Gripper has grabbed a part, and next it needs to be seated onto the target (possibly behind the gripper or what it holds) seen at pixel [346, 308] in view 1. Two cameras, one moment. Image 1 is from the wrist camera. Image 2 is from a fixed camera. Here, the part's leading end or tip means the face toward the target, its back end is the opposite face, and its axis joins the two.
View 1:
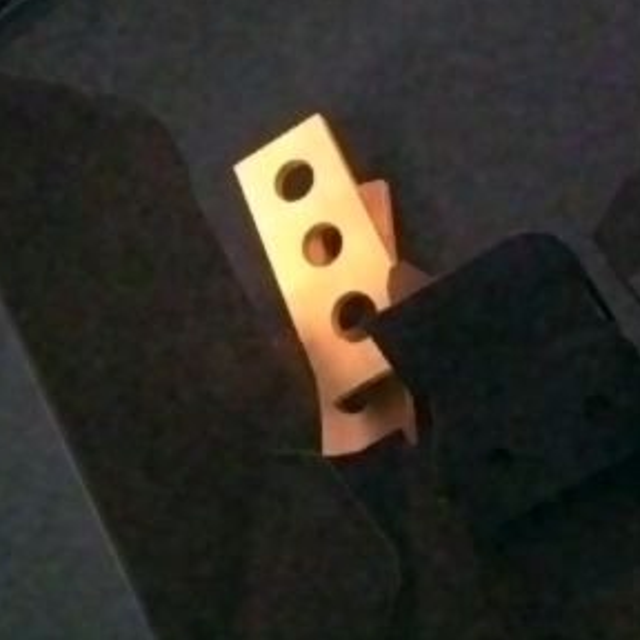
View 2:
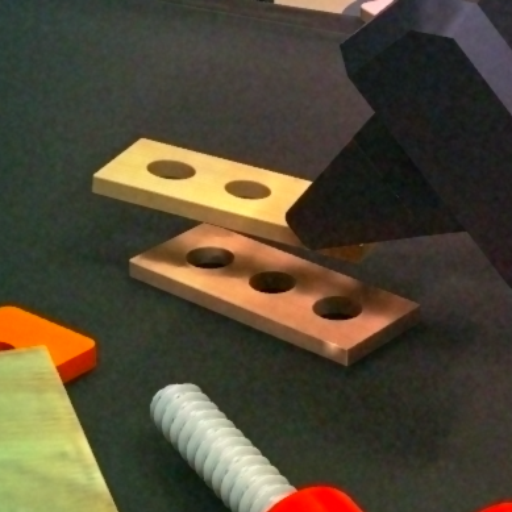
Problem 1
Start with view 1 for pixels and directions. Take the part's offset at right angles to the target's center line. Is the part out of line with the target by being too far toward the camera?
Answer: No
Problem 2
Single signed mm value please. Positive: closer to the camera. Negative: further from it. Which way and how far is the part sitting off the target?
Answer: -3.5
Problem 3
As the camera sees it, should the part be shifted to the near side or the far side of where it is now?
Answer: the near side
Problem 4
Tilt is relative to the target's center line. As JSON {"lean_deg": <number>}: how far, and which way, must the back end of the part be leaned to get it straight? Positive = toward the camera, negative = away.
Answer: {"lean_deg": -6}
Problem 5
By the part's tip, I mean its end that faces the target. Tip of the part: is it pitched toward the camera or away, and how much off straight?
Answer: Away, 6°
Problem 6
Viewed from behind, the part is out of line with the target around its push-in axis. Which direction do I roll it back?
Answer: Clockwise
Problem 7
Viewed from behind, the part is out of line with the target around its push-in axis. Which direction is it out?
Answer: Counterclockwise
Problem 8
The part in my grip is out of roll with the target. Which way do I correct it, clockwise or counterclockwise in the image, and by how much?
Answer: Clockwise, by 19°.
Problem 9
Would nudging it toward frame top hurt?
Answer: Yes
